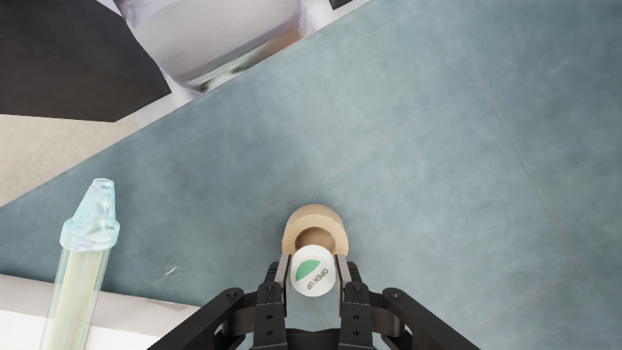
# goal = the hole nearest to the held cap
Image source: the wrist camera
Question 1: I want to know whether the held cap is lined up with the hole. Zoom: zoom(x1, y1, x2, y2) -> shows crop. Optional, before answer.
zoom(260, 190, 370, 300)
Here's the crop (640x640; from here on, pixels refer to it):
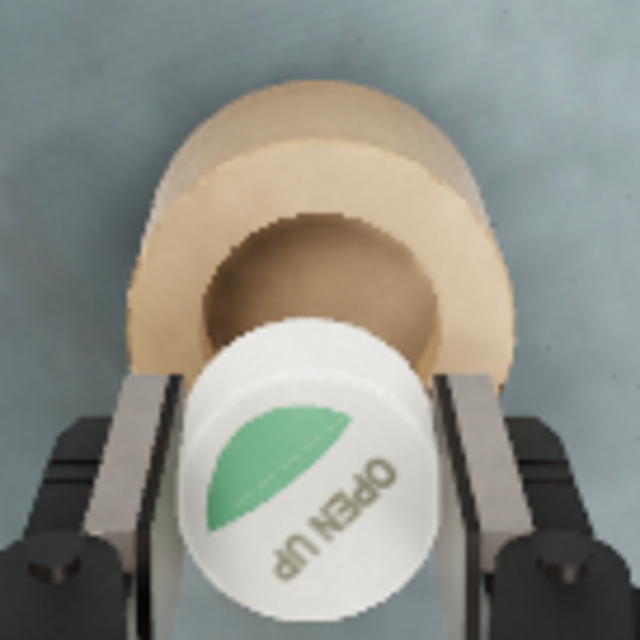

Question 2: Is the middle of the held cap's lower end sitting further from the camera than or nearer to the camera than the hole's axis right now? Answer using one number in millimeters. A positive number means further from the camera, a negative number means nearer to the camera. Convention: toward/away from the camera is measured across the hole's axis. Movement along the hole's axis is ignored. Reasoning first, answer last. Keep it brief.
Leading end at [308, 440], hole at [320, 330]
Gap along the axis ≈ 17.9 mm
Pushed straight in, it lands at [307, 375]
Its miss has a component of 44.4 px further from the camera
Scale that way ≈ 7.21 px/mm
Offset = 44.4 / 7.21 = 6.2 mm
Final answer: 6.2

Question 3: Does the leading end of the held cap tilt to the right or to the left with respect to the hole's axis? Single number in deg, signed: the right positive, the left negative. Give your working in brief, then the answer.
Leading end at [308, 440]
10 mm back along its center line: [309, 483]
If it were straight, that would be at [308, 482]
The difference has a component of 1.0 px to the right
At about 8.7 px/mm, that's 1.0 / 8.7 = 0.1 mm
Its rear end leans asin(0.1 / 10) = 1° that way, so its leading end points to the left
Final answer: -1
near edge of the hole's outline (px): [318, 213]
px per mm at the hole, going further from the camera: 7.2
